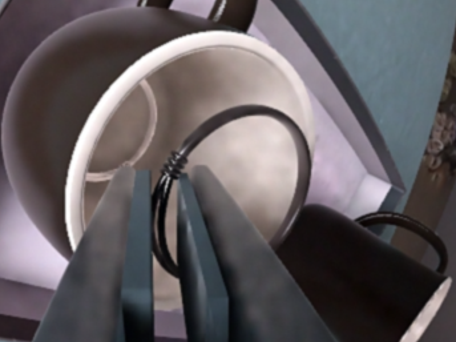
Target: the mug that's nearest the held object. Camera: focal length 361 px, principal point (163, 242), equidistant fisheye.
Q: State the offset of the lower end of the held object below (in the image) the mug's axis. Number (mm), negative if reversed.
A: +0.4

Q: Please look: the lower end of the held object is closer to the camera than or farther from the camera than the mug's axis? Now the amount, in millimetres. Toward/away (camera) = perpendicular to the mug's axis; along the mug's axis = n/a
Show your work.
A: Leading end at (232, 200), mug at (217, 189)
Gap along the axis ≈ 2.9 mm
Pushed straight in, it lands at (224, 195)
Its miss has a component of 9.3 px farther from the camera
Scale that way ≈ 2.91 px/mm
Offset = 9.3 / 2.91 = 3.2 mm
So: farther, 3.2 mm
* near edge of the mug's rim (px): (107, 120)
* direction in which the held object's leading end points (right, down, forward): [-0.48, -0.49, 0.72]
